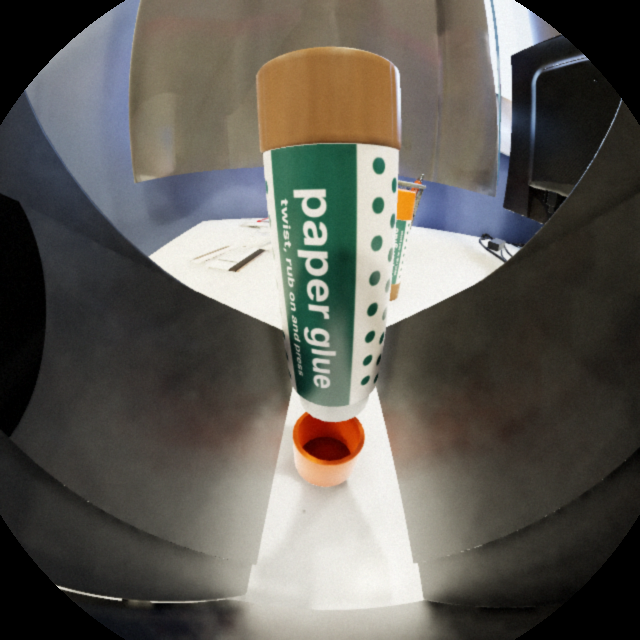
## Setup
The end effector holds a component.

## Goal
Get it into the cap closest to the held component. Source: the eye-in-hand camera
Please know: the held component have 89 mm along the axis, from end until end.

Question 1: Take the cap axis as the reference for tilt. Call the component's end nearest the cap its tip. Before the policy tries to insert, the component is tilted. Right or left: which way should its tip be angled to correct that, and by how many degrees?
Left, 5 degrees
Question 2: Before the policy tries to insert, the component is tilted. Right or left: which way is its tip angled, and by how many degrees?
Right, 5 degrees
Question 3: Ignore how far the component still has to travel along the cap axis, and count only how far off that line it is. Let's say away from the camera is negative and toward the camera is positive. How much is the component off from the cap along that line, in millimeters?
-2.2 mm
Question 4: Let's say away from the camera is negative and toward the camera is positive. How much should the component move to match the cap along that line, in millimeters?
+2.2 mm
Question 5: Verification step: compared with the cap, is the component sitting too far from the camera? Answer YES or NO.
YES
